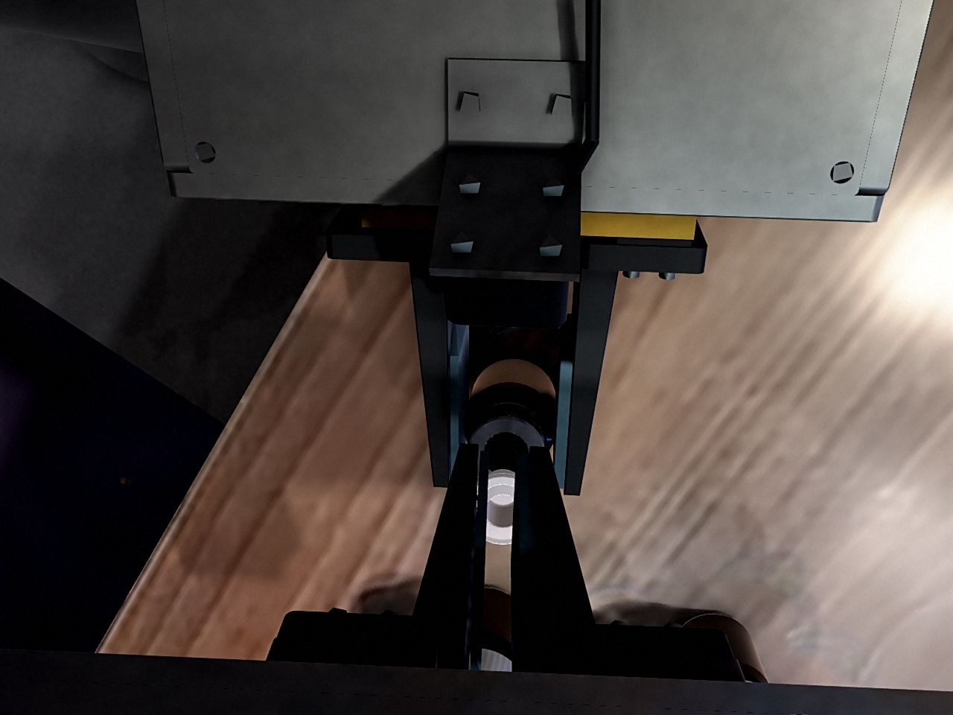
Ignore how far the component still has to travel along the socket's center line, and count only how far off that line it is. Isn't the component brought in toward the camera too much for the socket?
No
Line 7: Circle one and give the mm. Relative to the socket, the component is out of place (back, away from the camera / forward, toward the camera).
Back, away from the camera, 6.3 mm
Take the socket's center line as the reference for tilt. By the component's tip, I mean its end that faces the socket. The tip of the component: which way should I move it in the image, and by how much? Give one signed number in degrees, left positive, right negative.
-3.2°
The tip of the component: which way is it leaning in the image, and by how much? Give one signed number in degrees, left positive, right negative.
3.2°
